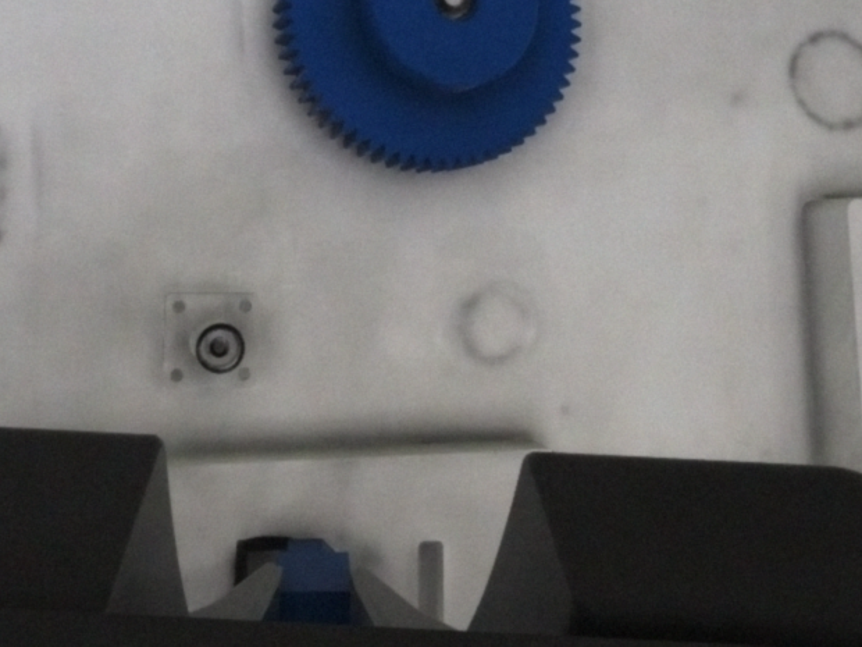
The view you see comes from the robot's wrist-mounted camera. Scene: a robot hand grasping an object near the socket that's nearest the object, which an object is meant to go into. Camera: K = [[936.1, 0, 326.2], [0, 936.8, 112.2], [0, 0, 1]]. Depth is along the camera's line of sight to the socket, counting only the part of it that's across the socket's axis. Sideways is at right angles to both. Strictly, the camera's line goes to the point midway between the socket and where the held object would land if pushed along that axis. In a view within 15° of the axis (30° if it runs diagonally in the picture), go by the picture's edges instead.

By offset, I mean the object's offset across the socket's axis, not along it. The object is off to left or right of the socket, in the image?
Right
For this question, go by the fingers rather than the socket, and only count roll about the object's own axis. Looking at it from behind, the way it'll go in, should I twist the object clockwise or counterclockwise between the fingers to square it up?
clockwise
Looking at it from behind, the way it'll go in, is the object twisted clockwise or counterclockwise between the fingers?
counterclockwise
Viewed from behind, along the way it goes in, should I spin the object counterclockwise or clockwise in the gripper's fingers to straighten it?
clockwise
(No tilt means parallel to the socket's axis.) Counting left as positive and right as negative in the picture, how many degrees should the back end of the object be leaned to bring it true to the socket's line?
-13°
